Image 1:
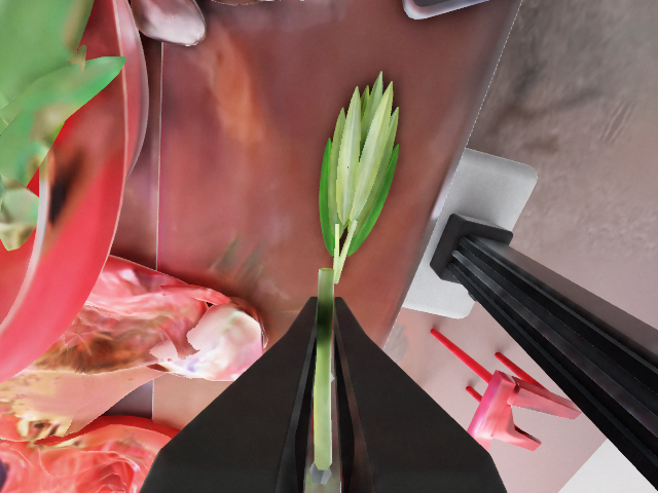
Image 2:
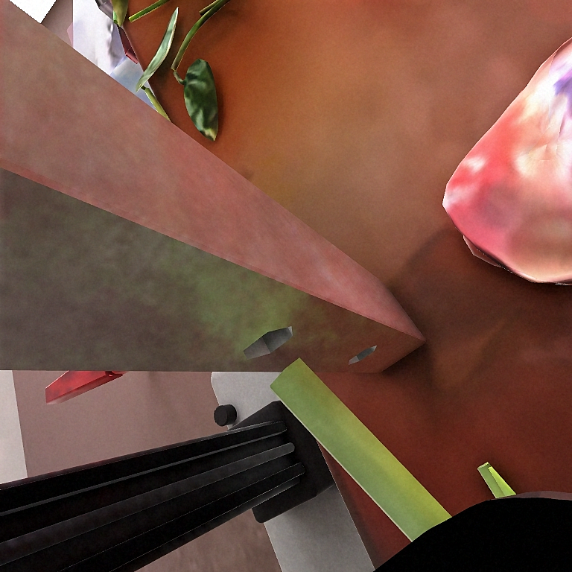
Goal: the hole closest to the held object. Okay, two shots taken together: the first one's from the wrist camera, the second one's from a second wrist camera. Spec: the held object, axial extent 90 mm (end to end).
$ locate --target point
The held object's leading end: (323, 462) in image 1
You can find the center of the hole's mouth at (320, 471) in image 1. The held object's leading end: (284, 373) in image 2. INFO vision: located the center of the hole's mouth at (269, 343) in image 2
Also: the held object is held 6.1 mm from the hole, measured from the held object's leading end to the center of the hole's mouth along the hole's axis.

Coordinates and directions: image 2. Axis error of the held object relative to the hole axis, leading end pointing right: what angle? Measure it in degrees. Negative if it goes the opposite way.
-14
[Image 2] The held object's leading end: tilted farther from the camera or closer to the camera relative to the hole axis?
closer
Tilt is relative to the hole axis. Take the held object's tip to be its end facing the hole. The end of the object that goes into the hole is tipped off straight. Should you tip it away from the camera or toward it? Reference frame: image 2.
away
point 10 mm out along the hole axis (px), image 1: (324, 457)
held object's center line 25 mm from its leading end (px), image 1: (323, 413)
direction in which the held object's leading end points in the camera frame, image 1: [-0.02, 0.99, 0.16]
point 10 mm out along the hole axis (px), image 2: (294, 392)
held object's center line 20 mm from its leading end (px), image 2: (368, 466)
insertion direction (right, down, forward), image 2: [-0.46, -0.78, 0.43]
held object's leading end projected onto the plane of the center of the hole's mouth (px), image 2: (269, 344)
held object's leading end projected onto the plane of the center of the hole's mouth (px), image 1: (320, 471)
